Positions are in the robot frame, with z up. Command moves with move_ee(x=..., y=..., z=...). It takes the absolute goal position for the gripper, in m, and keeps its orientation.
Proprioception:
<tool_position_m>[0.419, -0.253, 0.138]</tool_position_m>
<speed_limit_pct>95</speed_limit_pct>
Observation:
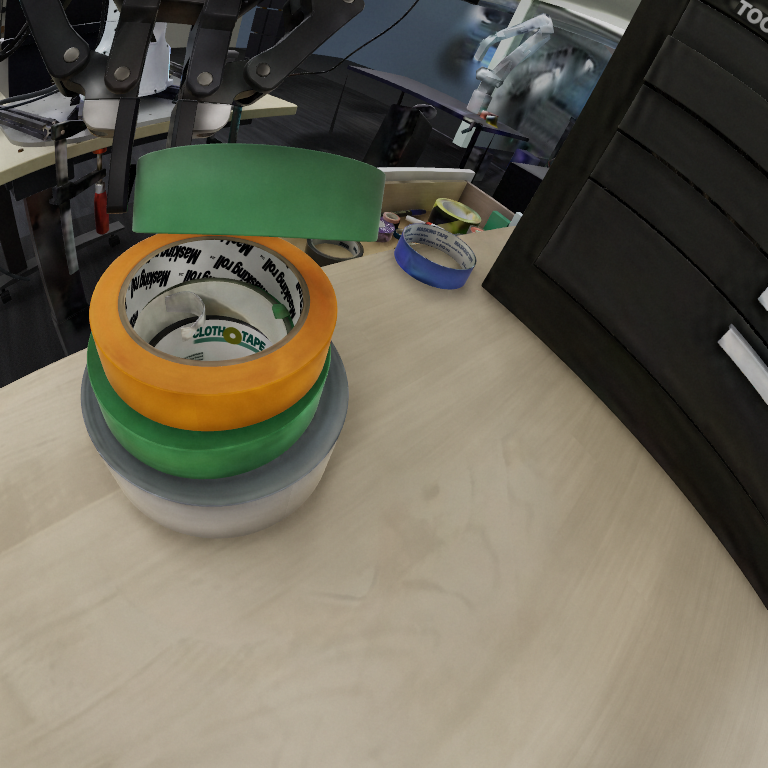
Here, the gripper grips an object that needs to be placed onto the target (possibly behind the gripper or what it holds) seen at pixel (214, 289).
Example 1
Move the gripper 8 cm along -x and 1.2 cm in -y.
move_ee(x=0.339, y=-0.265, z=0.138)
